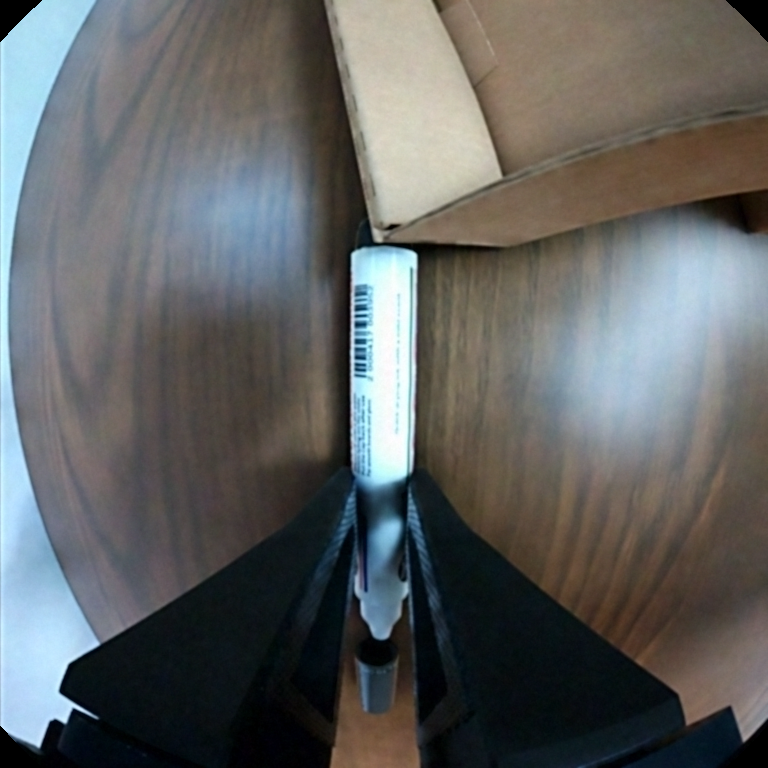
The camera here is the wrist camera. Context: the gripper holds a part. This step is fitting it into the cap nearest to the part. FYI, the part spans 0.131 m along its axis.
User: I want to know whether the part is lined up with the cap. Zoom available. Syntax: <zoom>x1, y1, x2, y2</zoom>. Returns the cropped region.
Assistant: <zoom>330, 580, 440, 690</zoom>
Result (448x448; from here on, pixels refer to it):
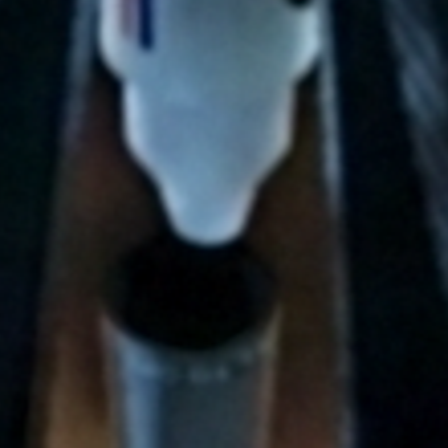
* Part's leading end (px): (207, 266)
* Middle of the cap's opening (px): (190, 289)
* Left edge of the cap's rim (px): (111, 287)
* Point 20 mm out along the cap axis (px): (190, 140)
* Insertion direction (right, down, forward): [-0.01, 0.99, 0.14]
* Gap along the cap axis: 4.0 mm
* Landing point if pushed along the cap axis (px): (207, 293)
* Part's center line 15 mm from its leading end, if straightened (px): (209, 152)
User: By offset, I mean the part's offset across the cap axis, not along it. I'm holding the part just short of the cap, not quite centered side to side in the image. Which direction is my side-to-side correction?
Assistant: Leftward.
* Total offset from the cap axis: 1.6 mm
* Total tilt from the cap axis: 1°
